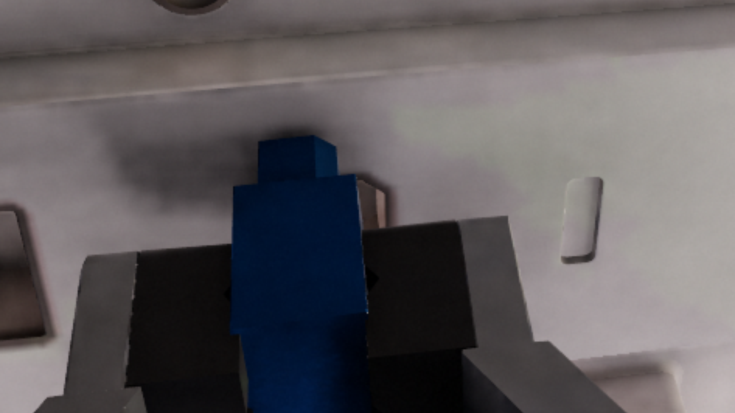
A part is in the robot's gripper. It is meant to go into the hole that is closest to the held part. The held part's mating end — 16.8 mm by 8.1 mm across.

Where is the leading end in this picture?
(305, 192)
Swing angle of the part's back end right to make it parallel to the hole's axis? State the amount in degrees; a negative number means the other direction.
1
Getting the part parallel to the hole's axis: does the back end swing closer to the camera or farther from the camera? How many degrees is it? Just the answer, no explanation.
0°
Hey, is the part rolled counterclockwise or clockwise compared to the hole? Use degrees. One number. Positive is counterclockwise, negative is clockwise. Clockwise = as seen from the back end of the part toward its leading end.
3
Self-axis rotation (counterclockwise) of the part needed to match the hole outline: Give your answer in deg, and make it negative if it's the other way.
-3
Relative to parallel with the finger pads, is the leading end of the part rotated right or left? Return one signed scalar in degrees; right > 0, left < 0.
0
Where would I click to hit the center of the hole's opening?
(336, 246)
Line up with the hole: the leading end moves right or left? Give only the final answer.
right
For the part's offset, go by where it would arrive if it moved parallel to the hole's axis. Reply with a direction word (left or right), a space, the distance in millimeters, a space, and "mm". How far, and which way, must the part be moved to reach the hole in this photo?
right 2.9 mm
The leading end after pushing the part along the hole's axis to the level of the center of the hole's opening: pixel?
(304, 182)
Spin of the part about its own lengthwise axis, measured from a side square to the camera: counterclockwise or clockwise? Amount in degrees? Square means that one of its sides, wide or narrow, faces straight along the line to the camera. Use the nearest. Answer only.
counterclockwise, 5°
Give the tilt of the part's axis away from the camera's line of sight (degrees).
45°
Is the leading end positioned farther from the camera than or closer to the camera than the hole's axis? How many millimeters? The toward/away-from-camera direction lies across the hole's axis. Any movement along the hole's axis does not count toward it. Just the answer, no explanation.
closer, 10.5 mm
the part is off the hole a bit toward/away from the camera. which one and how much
toward, 10.5 mm
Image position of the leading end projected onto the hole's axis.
(336, 256)
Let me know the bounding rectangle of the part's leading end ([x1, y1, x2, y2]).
[259, 135, 346, 249]
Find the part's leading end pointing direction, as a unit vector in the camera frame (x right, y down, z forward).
[-0.16, -0.59, 0.79]
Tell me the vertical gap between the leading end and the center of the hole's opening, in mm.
1.5 mm
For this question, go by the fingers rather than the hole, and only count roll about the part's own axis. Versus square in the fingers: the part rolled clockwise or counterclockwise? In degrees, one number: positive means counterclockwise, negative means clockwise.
2
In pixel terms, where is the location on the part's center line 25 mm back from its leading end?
(312, 387)
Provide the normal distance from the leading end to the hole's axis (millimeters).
10.8 mm
